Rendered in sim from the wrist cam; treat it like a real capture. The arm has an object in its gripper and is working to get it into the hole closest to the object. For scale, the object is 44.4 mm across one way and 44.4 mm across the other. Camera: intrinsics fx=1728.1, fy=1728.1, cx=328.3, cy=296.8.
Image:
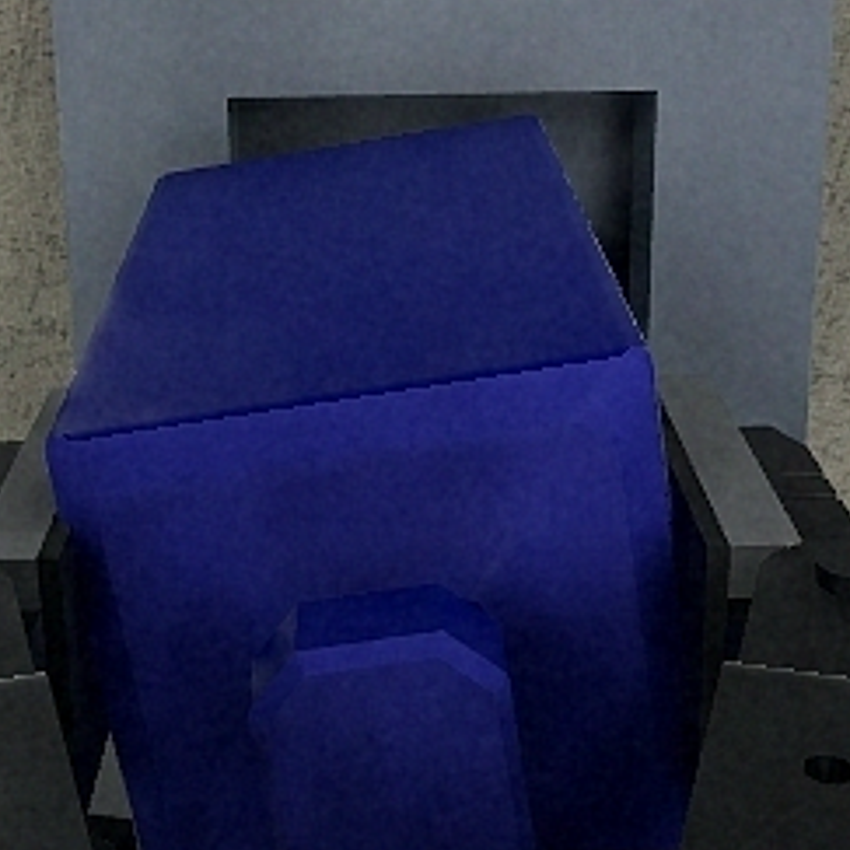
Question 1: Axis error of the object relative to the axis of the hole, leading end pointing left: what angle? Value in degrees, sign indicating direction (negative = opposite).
0
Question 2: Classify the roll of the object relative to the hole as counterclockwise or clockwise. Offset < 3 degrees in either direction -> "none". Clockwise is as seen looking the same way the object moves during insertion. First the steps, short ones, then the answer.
Across its leading end, its midline runs from (191, 353) to (564, 294)
Matched to the hole, that would run from (188, 327) to (566, 320)
So it's rolled about 8° counterclockwise
Final answer: counterclockwise
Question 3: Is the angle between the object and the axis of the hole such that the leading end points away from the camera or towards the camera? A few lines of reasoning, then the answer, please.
If it were straight, the object would be seen about 18° from end-on
It's seen about 19° from end-on
Its back end leans 19 - 18 = 1° away from the camera, so its leading end points towards the camera
Final answer: towards
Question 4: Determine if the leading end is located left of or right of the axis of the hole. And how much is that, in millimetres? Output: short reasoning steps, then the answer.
Leading end at (376, 324), hole at (441, 299)
Gap along the axis ≈ 2.4 mm
Pushed straight in, it lands at (376, 317)
Its miss has a component of 67.2 px left
Scale that way ≈ 8.44 px/mm
Offset = 67.2 / 8.44 = 8.0 mm
Final answer: 8.0 mm left
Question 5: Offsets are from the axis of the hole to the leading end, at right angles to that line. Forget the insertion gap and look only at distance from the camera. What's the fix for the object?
Move it toward the camera.
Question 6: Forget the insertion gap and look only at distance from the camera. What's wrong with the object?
Too far from the camera.
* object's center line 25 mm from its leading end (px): (380, 403)
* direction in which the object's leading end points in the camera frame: [0.01, -0.32, 0.95]
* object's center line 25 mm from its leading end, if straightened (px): (380, 396)
